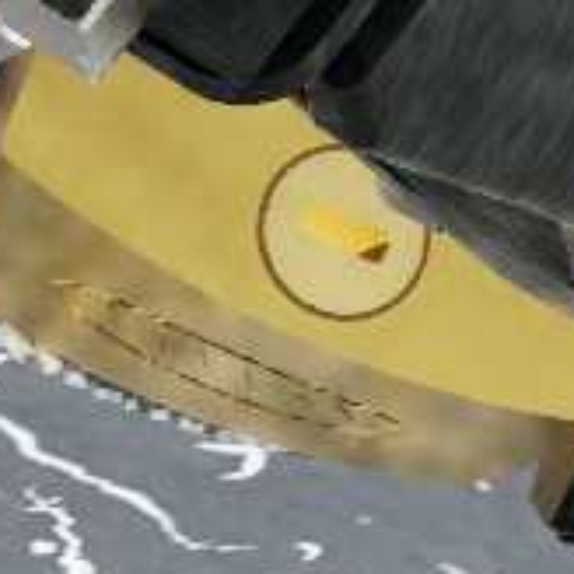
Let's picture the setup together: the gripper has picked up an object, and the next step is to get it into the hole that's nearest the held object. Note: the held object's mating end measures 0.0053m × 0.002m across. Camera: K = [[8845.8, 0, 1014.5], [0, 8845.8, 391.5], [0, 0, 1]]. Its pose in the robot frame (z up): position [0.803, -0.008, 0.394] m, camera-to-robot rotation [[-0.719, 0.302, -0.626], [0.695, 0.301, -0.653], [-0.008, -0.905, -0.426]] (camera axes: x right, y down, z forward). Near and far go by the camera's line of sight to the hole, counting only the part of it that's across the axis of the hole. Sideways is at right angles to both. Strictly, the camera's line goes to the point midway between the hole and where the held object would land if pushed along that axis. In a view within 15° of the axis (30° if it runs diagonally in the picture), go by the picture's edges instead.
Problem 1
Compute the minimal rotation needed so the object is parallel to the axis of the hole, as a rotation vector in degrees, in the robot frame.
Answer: [8, 1, -6]
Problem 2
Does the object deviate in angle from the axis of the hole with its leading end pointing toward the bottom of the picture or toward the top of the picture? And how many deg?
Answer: Can't tell exactly from this view: somewhere between 31 degrees up and 3 degrees down. A closer look or another angle would help.
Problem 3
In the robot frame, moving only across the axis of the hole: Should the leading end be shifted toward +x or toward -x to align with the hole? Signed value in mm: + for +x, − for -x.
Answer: -6
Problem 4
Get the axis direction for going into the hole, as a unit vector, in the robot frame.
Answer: [-0.30, -0.82, -0.49]
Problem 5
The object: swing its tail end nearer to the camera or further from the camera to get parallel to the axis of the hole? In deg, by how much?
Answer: Hard to tell from this view: somewhere between 10 degrees nearer and 24 degrees further. I'd look again from closer, or from another side.
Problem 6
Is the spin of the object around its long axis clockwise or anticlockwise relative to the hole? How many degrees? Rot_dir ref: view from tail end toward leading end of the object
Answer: 23 degrees clockwise
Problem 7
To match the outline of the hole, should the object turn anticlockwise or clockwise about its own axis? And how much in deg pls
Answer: 23 degrees anticlockwise
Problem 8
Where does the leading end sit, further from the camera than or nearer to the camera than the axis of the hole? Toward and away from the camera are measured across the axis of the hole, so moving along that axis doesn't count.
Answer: Nearer
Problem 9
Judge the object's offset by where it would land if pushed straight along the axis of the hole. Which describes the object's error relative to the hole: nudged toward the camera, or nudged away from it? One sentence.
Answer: It's nudged toward the camera.
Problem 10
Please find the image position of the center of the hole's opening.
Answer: (344, 232)
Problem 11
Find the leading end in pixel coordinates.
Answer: (389, 188)
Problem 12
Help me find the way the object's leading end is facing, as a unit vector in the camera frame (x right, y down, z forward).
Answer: [-0.48, 0.00, 0.88]
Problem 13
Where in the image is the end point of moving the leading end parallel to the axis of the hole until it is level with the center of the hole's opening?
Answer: (254, 249)
